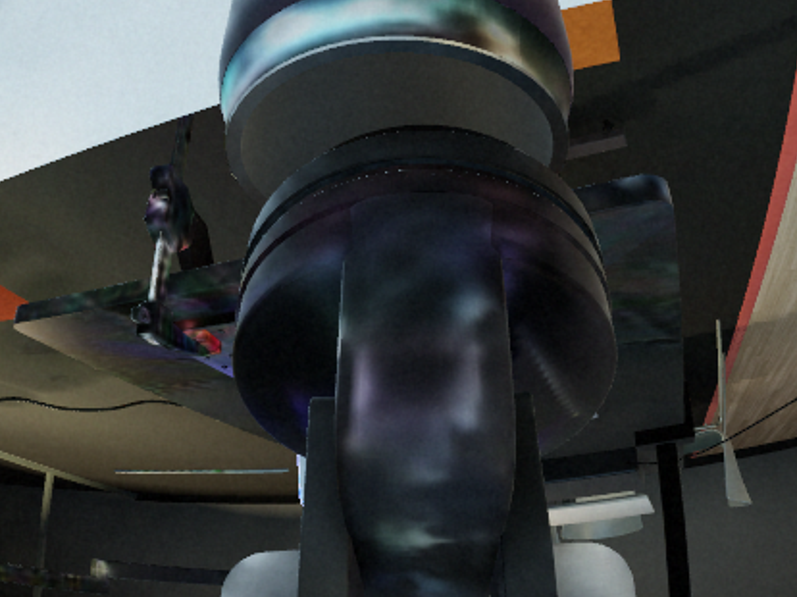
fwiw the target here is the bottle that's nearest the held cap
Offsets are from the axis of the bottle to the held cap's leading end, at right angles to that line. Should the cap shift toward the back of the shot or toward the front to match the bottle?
Toward the front
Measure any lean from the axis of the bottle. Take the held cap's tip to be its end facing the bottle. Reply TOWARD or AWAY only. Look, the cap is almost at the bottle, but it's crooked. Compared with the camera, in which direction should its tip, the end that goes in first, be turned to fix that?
TOWARD
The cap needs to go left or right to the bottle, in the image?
Left
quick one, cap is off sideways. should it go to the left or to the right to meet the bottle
to the left
